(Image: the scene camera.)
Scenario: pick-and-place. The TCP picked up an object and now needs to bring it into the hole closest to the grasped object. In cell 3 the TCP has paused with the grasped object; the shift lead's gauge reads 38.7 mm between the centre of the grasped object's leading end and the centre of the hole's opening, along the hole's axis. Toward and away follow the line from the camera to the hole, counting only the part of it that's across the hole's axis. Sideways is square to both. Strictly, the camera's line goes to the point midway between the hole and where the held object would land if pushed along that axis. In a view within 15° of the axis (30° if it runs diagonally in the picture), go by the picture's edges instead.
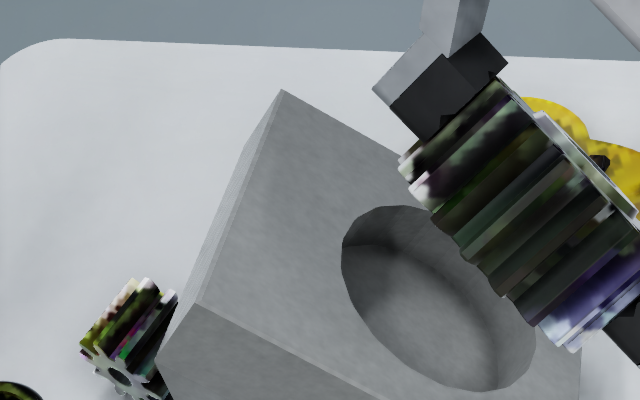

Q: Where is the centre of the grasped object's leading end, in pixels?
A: (486, 254)
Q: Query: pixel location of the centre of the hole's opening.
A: (440, 294)
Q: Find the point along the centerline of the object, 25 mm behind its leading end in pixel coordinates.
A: (582, 166)
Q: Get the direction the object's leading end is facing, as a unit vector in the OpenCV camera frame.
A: [-0.71, 0.68, 0.21]
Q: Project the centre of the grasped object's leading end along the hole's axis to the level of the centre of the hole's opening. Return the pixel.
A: (387, 362)
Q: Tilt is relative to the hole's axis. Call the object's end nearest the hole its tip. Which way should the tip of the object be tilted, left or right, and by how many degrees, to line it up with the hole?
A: Right, 5 degrees
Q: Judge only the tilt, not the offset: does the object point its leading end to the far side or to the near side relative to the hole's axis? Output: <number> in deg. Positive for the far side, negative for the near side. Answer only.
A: -28
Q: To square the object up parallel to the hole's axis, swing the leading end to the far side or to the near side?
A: far side
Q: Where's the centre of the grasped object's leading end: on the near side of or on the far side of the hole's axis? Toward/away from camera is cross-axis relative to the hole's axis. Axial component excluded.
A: near side
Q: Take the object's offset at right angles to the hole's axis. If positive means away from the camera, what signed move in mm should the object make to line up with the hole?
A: +29.3 mm
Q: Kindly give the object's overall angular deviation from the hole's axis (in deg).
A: 29°
